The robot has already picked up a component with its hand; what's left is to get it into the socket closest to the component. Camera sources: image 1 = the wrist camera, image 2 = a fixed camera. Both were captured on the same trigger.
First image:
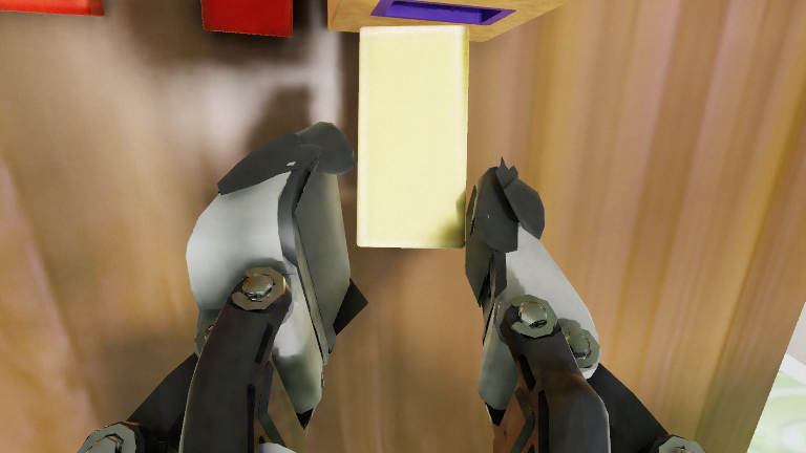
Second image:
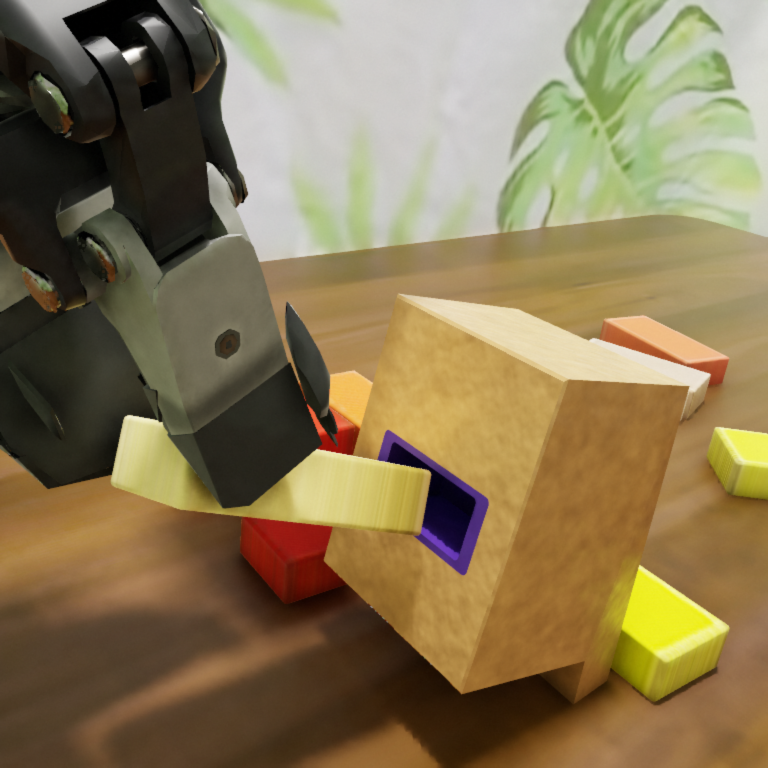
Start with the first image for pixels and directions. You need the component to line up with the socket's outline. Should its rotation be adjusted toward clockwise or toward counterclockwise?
It should be adjusted toward clockwise.
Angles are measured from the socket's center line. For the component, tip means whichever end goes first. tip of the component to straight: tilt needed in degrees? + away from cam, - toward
-9°
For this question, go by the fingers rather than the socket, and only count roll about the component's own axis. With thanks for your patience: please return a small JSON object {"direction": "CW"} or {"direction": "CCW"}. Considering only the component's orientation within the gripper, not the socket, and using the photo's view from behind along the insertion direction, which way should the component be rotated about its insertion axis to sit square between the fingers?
{"direction": "CW"}
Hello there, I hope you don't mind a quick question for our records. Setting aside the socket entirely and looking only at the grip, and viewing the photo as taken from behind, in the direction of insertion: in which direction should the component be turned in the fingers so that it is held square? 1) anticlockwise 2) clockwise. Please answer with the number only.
2
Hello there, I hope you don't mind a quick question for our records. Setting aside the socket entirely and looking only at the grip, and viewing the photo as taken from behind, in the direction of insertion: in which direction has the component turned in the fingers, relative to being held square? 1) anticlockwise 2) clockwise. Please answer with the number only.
1
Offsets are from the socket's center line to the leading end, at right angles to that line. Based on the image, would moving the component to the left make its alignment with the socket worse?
Yes
